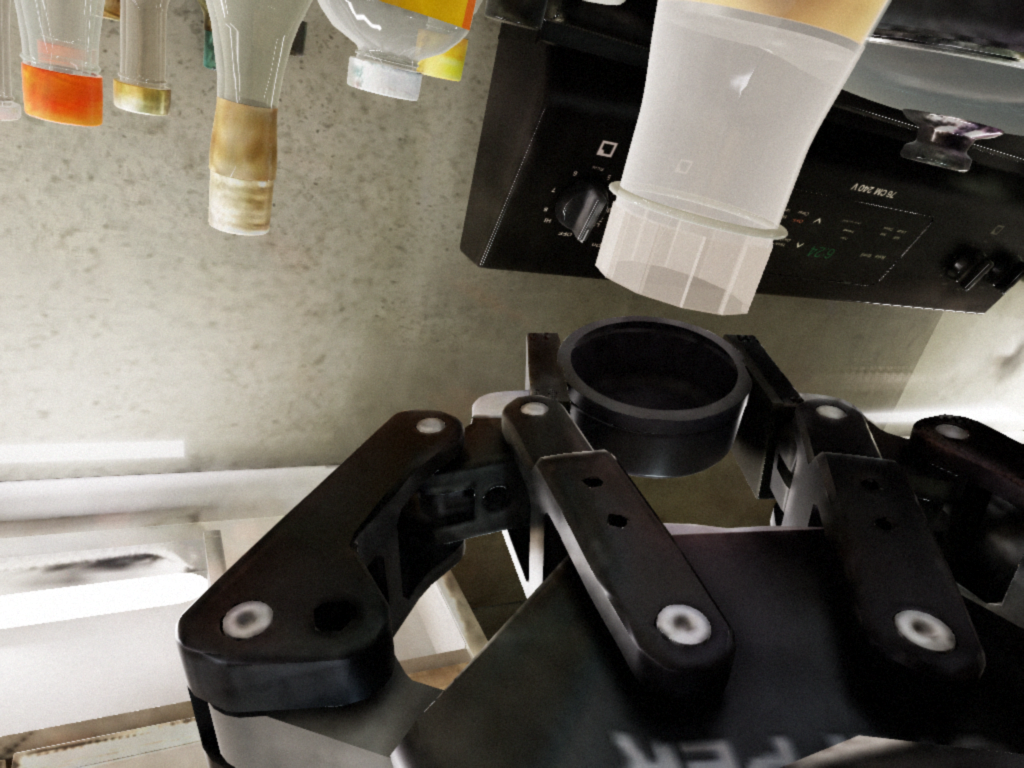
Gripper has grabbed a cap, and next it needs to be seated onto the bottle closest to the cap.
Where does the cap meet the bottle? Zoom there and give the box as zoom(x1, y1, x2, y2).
zoom(510, 150, 860, 500)
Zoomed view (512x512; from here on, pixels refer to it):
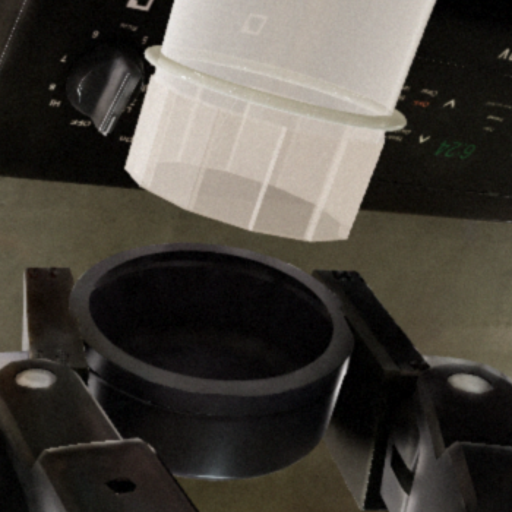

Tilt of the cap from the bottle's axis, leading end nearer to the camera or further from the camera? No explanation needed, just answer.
nearer

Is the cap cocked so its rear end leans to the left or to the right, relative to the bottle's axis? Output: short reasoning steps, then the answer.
Leading end at (209, 308)
10 mm back along its center line: (201, 364)
If it were straight, that would be at (189, 368)
The difference has a component of 10.2 px to the right
At about 6.72 px/mm, that's 10.2 / 6.72 = 1.5 mm
Its rear end leans asin(1.5 / 10) = 9° that way, so its leading end points to the left
Final answer: right

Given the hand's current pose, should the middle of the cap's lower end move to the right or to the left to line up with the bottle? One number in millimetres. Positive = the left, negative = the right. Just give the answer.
1.5

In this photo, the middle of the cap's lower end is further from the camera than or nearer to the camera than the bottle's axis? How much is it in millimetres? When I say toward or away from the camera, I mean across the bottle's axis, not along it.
14.6 mm nearer

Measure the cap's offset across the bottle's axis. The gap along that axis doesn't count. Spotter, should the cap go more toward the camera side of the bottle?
No

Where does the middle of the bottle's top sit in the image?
(237, 197)

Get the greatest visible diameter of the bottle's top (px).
233

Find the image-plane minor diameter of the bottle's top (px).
52

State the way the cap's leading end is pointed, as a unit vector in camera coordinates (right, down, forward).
[0.01, -0.82, -0.57]

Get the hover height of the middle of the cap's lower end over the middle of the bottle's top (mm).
13.6

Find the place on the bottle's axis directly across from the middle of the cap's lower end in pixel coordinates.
(210, 277)

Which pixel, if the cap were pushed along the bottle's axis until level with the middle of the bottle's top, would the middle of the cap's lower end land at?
(239, 222)
